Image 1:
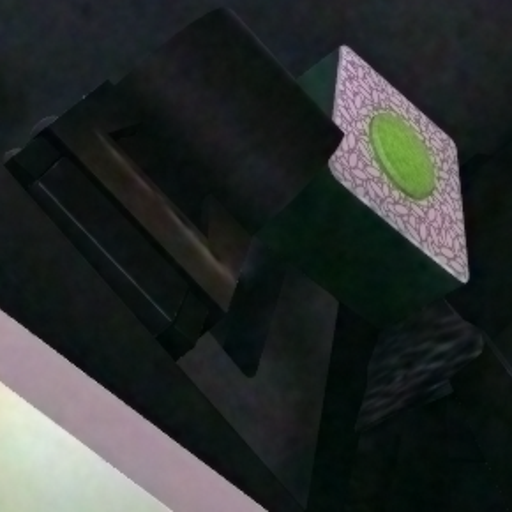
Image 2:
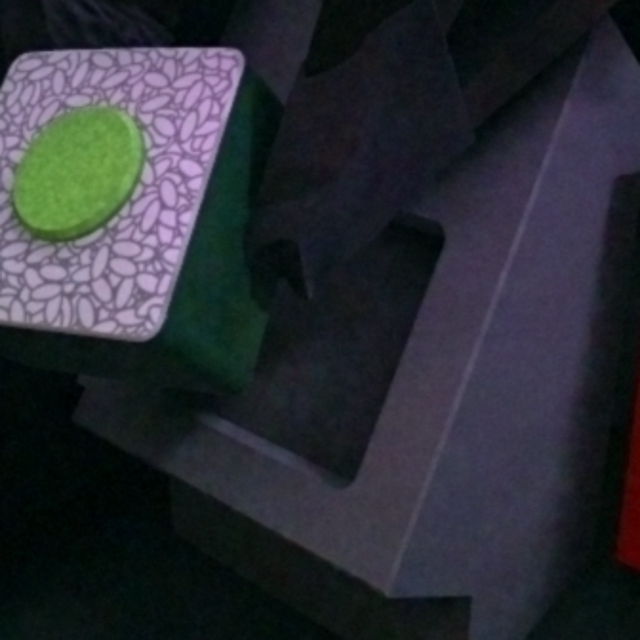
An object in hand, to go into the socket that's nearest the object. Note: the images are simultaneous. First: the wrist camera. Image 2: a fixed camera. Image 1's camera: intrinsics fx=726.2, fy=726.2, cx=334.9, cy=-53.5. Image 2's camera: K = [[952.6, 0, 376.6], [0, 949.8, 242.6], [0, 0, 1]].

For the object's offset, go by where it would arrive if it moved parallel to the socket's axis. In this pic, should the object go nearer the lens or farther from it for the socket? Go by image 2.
Nearer
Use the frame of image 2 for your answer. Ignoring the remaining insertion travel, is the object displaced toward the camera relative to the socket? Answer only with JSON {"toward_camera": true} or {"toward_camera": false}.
{"toward_camera": false}
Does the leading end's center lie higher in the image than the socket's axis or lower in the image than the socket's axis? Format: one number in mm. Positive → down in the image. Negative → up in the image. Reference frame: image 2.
-1.7
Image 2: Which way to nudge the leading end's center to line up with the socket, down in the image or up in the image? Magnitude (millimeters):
1.7 mm down
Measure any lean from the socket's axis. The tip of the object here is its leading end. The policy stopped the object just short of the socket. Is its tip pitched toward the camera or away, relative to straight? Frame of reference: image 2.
Its tip is pitched away from the camera.
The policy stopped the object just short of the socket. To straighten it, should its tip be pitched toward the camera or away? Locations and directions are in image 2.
Its tip should be pitched toward the camera.
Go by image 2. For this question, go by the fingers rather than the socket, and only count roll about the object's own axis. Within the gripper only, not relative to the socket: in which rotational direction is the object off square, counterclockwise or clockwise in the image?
Counterclockwise
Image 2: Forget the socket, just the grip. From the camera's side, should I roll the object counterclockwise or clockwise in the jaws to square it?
clockwise
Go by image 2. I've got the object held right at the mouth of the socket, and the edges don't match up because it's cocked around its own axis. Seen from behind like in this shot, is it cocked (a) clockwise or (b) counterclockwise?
b
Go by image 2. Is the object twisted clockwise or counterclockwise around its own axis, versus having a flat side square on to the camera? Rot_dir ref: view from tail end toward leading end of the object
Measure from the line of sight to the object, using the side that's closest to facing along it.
Counterclockwise
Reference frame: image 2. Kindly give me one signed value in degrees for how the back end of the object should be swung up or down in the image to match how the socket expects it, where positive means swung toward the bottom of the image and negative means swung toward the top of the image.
+10°
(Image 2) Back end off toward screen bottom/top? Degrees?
Toward screen top, 10°
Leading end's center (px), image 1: (324, 205)
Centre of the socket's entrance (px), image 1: (217, 238)
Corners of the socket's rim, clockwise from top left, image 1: (189, 120), (291, 252), (253, 387), (119, 219)
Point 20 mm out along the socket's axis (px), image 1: (291, 192)
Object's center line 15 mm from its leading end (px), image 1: (378, 170)
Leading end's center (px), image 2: (169, 251)
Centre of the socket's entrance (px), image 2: (295, 316)
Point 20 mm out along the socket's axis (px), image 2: (214, 283)
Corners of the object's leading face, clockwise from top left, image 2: (105, 131), (322, 134), (248, 400), (18, 366)
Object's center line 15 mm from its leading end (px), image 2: (105, 202)
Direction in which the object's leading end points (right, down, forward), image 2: [0.35, 0.42, 0.84]
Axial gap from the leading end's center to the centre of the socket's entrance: 25.0 mm
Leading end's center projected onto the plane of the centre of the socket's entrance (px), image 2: (274, 296)
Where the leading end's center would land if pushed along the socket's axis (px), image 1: (230, 262)
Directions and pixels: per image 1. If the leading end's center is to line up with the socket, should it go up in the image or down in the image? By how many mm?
5.6 mm up
